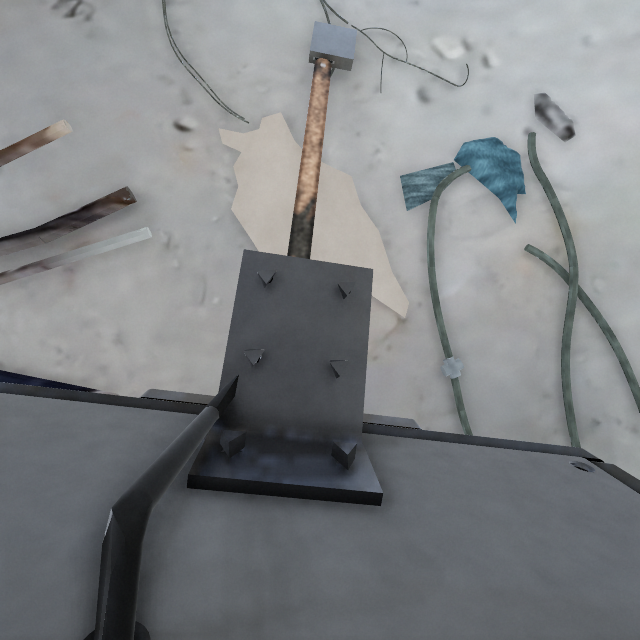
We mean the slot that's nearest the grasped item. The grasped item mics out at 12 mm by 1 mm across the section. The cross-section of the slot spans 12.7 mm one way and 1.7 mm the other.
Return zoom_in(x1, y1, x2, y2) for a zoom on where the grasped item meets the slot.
zoom_in(290, 30, 390, 130)
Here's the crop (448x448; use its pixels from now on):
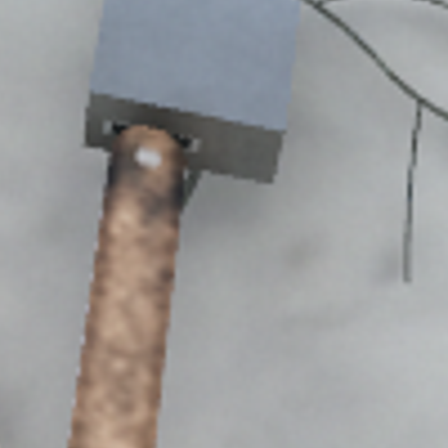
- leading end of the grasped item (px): (151, 132)
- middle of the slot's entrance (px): (151, 135)
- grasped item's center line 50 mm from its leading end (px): (124, 345)
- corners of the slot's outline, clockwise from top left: (112, 122), (191, 139), (190, 148), (111, 132)
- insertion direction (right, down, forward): [0.11, -0.94, 0.31]
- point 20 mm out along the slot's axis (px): (136, 231)
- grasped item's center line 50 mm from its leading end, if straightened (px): (114, 382)
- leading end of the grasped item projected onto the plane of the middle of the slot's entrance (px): (152, 125)
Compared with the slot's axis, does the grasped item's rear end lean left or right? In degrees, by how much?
right, 1°
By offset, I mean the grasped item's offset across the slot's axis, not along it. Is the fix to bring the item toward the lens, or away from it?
Away from the lens, 2 mm.
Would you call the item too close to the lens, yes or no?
Yes
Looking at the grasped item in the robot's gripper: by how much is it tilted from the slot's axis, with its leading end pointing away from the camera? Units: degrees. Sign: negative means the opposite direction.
7
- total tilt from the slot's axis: 8°
